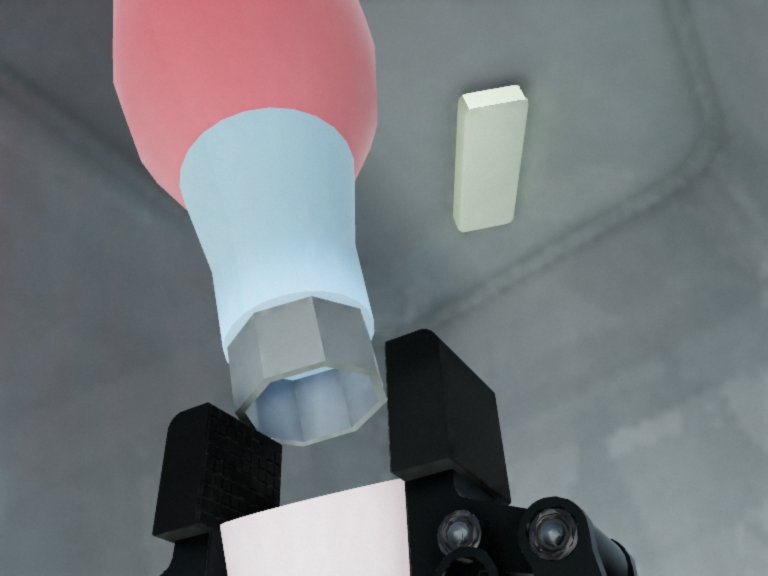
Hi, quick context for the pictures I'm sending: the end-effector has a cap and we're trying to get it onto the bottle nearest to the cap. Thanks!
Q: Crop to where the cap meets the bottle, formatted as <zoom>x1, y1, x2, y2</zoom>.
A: <zoom>130, 176, 530, 576</zoom>
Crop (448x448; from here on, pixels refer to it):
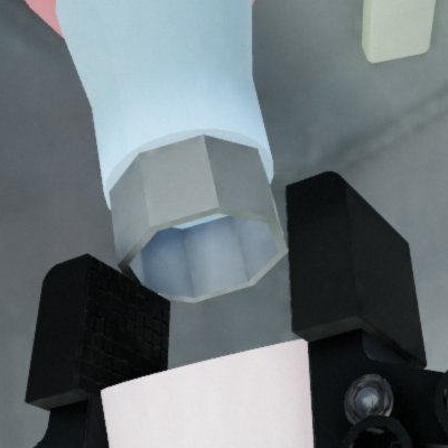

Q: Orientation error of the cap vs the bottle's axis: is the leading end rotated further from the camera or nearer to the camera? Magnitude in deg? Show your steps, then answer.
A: If it were straight, the cap would be seen about 66° from end-on
It's seen about 88° from end-on
Its back end leans 88 - 66 = 22° further from the camera, so its leading end points nearer to the camera
Final answer: Nearer, 22°

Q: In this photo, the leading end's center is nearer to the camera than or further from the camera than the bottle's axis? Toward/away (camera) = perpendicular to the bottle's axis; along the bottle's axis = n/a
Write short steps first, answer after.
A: Leading end at (226, 361), bottle at (205, 258)
Gap along the axis ≈ 19.6 mm
Pushed straight on, it lands at (199, 227)
Its miss has a component of 31.1 px nearer to the camera
Scale that way ≈ 3.87 px/mm
Offset = 31.1 / 3.87 = 8.0 mm
Final answer: Nearer

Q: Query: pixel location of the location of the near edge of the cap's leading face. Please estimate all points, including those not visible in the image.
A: (225, 355)

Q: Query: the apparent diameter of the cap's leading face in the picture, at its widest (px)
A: 253 px

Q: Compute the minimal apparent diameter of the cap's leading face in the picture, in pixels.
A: 10 px

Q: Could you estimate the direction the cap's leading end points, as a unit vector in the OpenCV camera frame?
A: [-0.23, -0.93, 0.29]
